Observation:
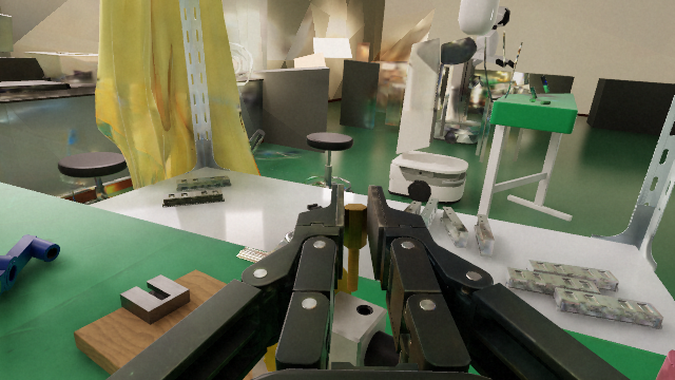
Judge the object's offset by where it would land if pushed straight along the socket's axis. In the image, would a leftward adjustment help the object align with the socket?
No
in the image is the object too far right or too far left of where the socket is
too far left
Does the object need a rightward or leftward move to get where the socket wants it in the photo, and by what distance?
Rightward, 6.5 mm
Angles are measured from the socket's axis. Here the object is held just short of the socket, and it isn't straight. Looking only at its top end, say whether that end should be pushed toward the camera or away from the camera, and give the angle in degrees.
Toward the camera, 4°
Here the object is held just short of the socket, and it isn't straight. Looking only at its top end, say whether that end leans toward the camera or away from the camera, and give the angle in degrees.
Away from the camera, 4°
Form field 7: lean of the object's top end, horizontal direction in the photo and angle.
Left, 2°
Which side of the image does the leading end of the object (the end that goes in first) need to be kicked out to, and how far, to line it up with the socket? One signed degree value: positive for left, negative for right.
2°
